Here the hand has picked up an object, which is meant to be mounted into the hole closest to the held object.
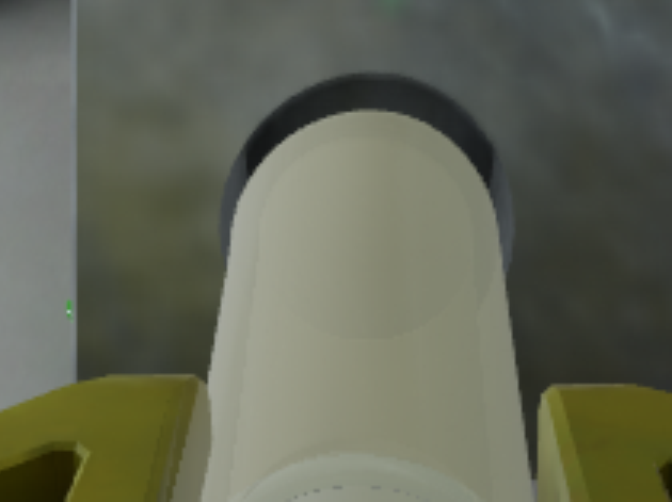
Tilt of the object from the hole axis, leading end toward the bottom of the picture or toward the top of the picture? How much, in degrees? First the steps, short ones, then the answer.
Leading end at (366, 238)
20 mm back along its center line: (362, 396)
If it were straight, that would be at (362, 328)
The difference has a component of 70.0 px toward the bottom of the picture
At about 21.07 px/mm, that's 70.0 / 21.07 = 3.3 mm
Its back end leans asin(3.3 / 20) = 9° that way, so its leading end points toward the top of the picture
Final answer: Up, 9°
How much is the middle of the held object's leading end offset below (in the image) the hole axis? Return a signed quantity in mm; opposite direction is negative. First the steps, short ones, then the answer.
Leading end at (366, 238), hole at (368, 221)
Gap along the axis ≈ 4.0 mm
Pushed straight in, it lands at (366, 223)
Its miss has a component of 2.3 px toward the bottom of the picture
Scale that way ≈ 17.2 px/mm
Offset = 2.3 / 17.2 = 0.1 mm
Final answer: 0.1
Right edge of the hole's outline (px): (518, 222)
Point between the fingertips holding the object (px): (362, 444)
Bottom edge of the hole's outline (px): (368, 371)
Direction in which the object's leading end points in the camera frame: [0.02, -0.15, 0.99]
